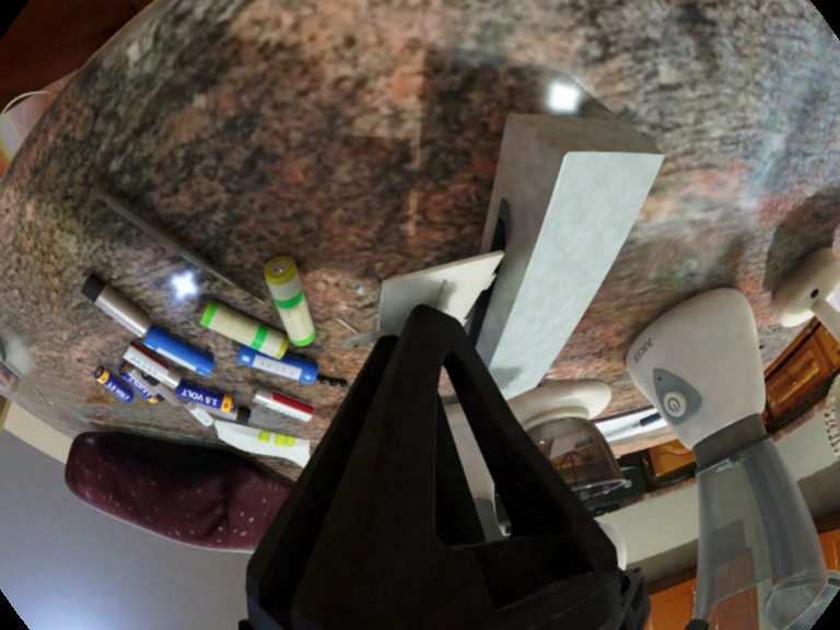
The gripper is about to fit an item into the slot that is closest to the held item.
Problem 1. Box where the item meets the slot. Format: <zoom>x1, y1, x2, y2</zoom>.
<zoom>280, 140, 550, 410</zoom>
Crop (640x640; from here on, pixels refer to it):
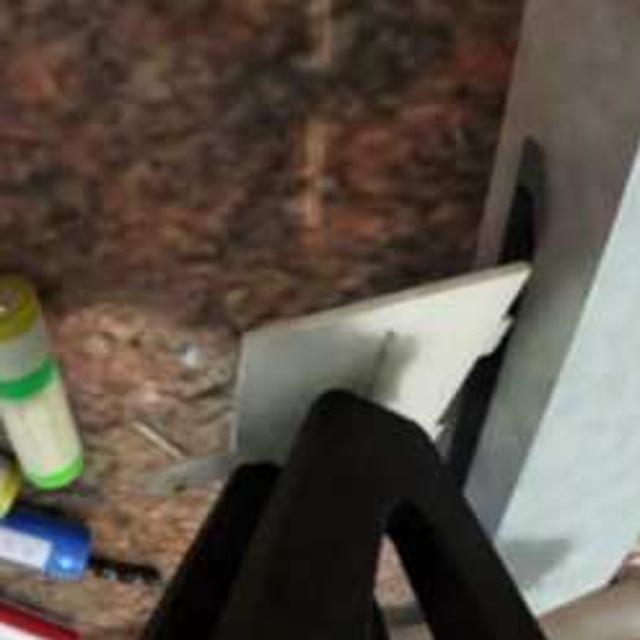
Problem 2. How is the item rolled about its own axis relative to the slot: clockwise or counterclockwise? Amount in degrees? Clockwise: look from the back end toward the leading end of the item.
clockwise, 14°
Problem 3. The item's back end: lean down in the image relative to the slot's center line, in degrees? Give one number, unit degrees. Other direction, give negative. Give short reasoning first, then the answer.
Leading end at (466,388)
30 mm back along its center line: (255,454)
If it were straight, that would be at (253,452)
The difference has a component of 1.5 px down in the image
At about 8.15 px/mm, that's 1.5 / 8.15 = 0.2 mm
Its back end leans asin(0.2 / 30) = 0° that way
Final answer: 0
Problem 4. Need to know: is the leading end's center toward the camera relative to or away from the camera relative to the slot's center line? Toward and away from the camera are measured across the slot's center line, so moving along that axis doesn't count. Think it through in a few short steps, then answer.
Leading end at (466,388), slot at (482,378)
Gap along the axis ≈ 1.5 mm
Pushed straight in, it lands at (475,385)
Its miss has a component of 8.7 px away from the camera
Scale that way ≈ 3.33 px/mm
Offset = 8.7 / 3.33 = 2.6 mm
Final answer: away
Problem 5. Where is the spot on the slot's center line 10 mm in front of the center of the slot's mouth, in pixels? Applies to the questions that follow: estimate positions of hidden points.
(415,398)
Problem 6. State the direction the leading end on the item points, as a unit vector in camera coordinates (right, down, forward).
[0.91, -0.28, 0.30]
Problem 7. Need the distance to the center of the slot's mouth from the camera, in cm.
10.9 cm
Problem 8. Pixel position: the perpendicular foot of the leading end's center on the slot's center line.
(473,381)
